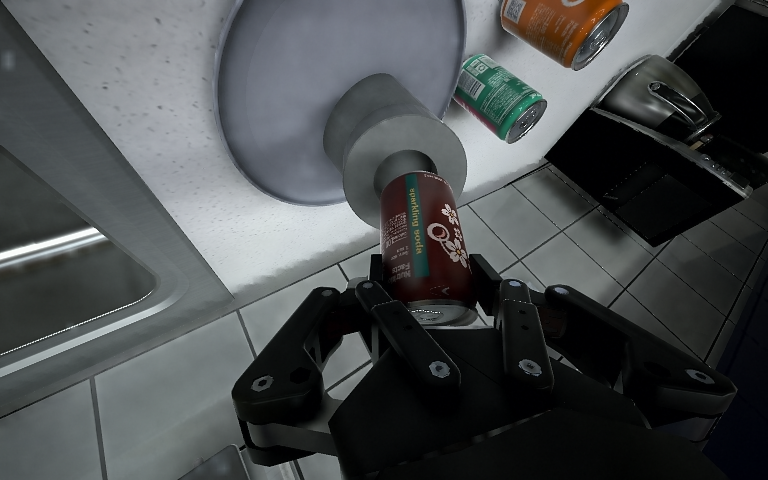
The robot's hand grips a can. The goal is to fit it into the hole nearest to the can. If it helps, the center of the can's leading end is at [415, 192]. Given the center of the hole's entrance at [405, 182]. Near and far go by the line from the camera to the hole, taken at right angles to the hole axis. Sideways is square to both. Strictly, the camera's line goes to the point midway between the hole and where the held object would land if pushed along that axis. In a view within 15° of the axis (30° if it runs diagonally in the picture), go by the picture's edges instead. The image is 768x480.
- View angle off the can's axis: 44.9°
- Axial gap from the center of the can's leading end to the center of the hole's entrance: 30.0 mm
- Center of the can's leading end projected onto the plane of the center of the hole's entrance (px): [408, 177]
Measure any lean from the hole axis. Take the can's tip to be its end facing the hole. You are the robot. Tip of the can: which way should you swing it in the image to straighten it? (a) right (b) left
b
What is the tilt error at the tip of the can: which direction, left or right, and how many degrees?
Right, 12.0°
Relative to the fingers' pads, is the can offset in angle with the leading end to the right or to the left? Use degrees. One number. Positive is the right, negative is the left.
0.3
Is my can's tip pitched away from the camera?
No.
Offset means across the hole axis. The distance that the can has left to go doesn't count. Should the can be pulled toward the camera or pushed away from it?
pushed
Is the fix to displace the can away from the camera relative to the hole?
Yes
